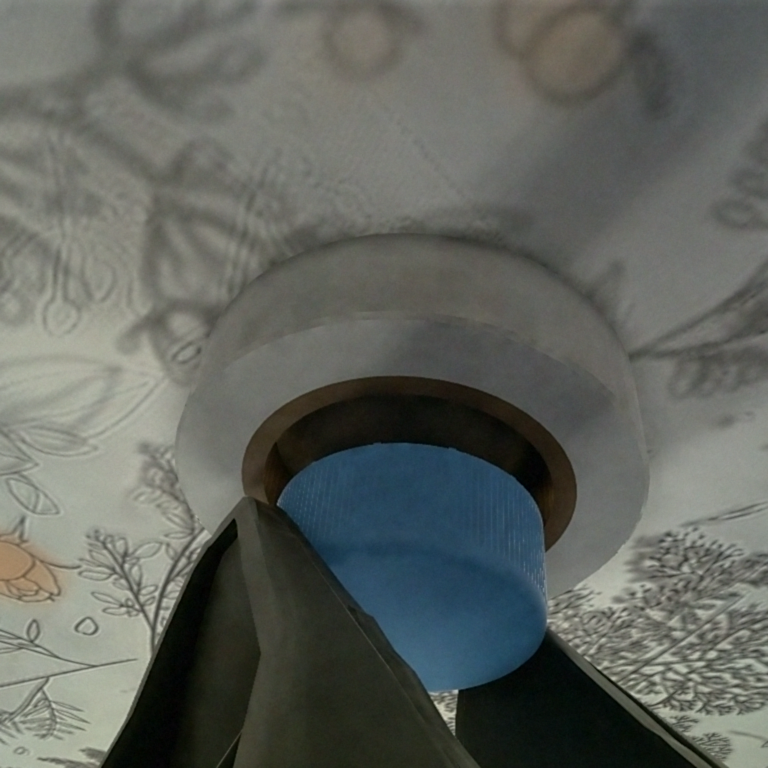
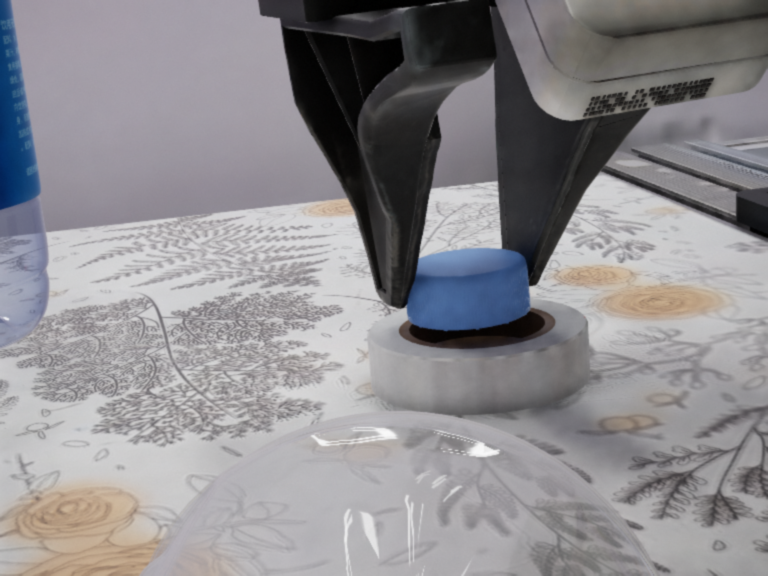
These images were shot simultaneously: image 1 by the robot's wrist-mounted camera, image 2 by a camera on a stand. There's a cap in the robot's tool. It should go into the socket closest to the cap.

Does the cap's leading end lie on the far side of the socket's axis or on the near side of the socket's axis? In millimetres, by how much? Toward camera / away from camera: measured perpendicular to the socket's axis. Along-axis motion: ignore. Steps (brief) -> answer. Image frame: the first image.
The first image: leading end at (407, 528), socket at (406, 496)
The second image: leading end at (469, 312), socket at (476, 325)
Let g be the gap along the axis, d the offset away from the first image's camera, and s the offset to the right in the first image
s ≈ 0.5 mm
In the first image it looks 3.8 mm out along the axis: 0.78 g + 0.62 d = 3.8
In the second image it looks -1.8 mm across the axis (right is positive): -0.79 d - 0.62 s = -1.8
Solving: g = 3.4 mm, d = 1.9 mm
So: far side, 1.9 mm

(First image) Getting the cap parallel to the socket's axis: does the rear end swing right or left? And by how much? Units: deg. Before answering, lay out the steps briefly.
Leading end at (407, 528)
10 mm back along its center line: (403, 600)
If it were straight, that would be at (402, 599)
The difference has a component of 1.7 px right
At about 8.76 px/mm, that's 1.7 / 8.76 = 0.2 mm
Its rear end leans asin(0.2 / 10) = 1° that way, so its leading end points left
So: left, 1°

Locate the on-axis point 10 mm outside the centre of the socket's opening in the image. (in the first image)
(400, 565)

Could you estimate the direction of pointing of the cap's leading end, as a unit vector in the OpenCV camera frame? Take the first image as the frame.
[0.07, -0.71, 0.70]

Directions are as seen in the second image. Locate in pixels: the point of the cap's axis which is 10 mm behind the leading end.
(465, 276)

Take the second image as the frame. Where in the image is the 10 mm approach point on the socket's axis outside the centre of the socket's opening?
(474, 288)

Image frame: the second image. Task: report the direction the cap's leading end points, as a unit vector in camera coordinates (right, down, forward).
[0.10, 0.96, 0.25]

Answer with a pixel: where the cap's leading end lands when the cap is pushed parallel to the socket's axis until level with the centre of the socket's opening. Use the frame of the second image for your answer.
(469, 324)

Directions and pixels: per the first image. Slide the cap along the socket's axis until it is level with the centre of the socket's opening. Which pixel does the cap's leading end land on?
(409, 506)

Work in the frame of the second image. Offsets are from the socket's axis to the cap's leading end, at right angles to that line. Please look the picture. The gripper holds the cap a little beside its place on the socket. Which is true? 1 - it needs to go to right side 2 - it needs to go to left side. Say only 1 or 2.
1

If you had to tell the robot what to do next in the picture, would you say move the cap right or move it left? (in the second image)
I'd say move it right.
